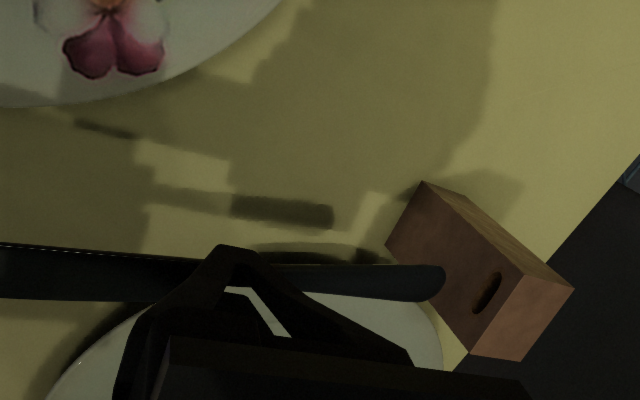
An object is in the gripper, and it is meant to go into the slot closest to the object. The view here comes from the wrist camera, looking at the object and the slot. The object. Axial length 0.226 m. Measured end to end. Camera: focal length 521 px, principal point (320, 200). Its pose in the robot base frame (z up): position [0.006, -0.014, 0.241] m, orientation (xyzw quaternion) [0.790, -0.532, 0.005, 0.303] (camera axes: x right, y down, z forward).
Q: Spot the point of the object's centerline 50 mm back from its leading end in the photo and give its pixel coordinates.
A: (358, 281)
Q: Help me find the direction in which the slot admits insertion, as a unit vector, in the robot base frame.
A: [0.00, -1.00, 0.00]
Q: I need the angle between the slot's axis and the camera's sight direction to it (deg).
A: 41.6 degrees
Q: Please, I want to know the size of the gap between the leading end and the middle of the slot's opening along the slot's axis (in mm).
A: 25 mm
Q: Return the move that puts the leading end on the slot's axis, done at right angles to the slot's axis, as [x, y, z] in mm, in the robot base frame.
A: [2.4, 0.0, 2.8]
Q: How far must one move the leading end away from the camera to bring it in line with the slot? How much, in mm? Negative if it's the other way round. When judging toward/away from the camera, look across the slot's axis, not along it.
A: -4
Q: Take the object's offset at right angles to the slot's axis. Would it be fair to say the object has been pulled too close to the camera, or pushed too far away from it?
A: pushed
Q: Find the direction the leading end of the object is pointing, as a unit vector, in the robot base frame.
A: [0.09, -0.99, -0.12]
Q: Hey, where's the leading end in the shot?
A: (443, 284)
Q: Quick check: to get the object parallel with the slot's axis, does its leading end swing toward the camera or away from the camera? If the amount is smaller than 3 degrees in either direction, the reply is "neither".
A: toward
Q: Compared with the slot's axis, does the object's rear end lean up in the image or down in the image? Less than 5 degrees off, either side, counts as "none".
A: down
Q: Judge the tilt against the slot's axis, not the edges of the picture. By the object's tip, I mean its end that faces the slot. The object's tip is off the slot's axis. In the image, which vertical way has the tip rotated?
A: Up
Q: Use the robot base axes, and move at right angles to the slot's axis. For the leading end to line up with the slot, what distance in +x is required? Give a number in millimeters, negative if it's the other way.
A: 2
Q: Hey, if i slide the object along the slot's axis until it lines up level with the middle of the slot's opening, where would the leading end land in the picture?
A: (480, 293)
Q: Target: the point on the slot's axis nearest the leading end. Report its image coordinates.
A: (449, 284)
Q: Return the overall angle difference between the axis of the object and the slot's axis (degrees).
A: 8.6 degrees
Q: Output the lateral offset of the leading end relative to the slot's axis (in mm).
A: 4 mm
